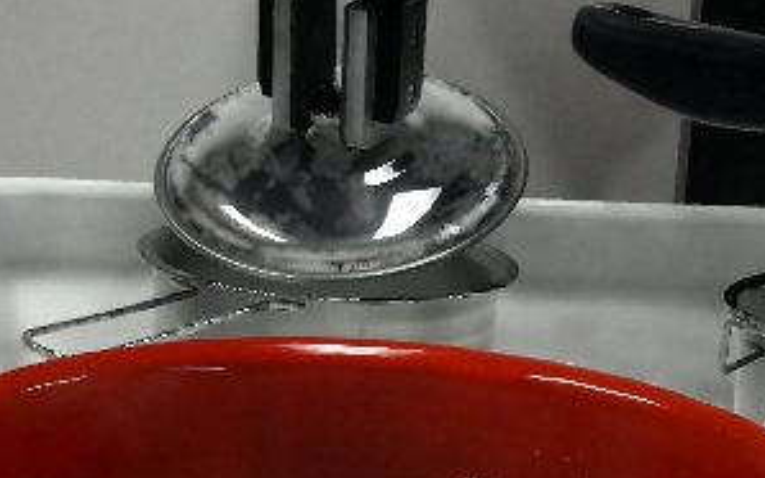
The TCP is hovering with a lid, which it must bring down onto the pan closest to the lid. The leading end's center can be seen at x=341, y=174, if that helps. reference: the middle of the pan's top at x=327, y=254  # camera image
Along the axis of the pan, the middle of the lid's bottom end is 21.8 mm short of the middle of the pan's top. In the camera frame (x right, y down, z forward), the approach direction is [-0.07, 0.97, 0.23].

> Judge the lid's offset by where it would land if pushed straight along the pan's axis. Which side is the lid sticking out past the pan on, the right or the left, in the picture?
right
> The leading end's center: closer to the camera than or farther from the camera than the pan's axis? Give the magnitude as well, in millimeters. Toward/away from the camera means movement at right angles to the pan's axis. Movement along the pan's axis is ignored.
Unclear from this view: probably between 13.0 mm closer and 0.0 mm. I'd look again from closer, or from another side.
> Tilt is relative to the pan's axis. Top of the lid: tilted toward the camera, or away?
Toward
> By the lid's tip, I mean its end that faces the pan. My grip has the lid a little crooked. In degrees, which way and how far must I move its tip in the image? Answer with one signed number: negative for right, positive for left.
6°
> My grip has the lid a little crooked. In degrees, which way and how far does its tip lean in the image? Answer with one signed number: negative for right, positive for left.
-6°
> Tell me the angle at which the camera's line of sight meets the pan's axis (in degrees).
77°
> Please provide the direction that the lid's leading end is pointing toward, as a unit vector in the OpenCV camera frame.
[0.05, 0.80, 0.60]
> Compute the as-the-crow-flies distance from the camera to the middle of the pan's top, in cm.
83.5 cm
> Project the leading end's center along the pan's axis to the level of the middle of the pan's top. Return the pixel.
x=335, y=258
